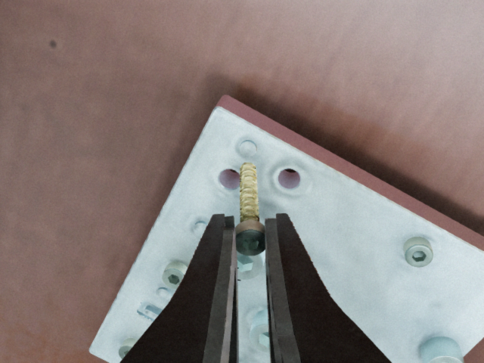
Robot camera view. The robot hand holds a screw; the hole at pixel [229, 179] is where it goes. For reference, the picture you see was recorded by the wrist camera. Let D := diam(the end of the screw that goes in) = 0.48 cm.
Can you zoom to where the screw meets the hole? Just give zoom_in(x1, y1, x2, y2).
zoom_in(200, 100, 340, 240)
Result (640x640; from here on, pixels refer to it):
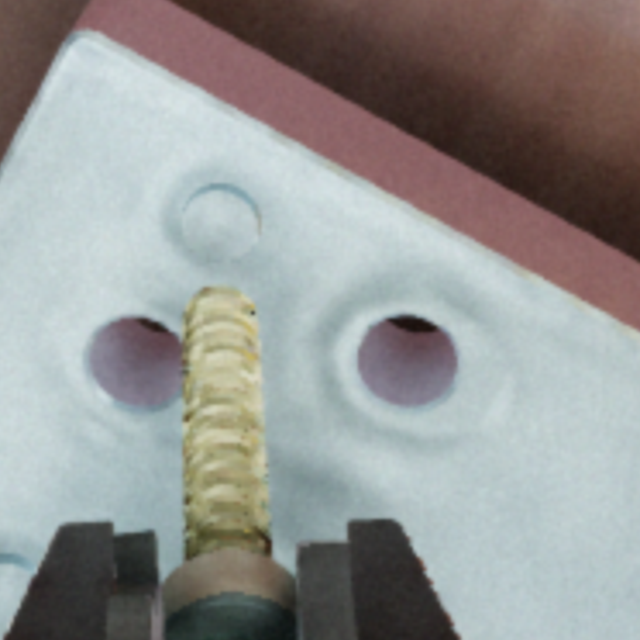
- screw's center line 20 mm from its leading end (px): [227, 495]
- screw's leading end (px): [220, 308]
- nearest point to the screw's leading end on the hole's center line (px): [127, 387]
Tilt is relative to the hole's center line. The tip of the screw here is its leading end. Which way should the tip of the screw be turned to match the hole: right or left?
Right
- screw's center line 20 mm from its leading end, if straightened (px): [168, 453]
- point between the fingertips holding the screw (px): [228, 597]
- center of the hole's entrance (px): [136, 364]
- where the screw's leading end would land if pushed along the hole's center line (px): [227, 285]
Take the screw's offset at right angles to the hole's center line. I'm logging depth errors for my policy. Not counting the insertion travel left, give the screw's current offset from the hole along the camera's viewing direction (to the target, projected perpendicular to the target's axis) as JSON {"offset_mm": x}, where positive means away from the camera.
{"offset_mm": -7.7}
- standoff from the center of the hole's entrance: 3.5 mm
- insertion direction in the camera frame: [0.15, -0.43, 0.89]
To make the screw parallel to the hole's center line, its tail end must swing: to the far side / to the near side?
near side
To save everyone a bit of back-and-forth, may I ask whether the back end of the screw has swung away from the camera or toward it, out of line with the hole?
Away
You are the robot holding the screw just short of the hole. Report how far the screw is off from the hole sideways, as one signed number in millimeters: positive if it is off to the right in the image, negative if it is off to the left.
+3.7 mm
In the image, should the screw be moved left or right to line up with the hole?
Left
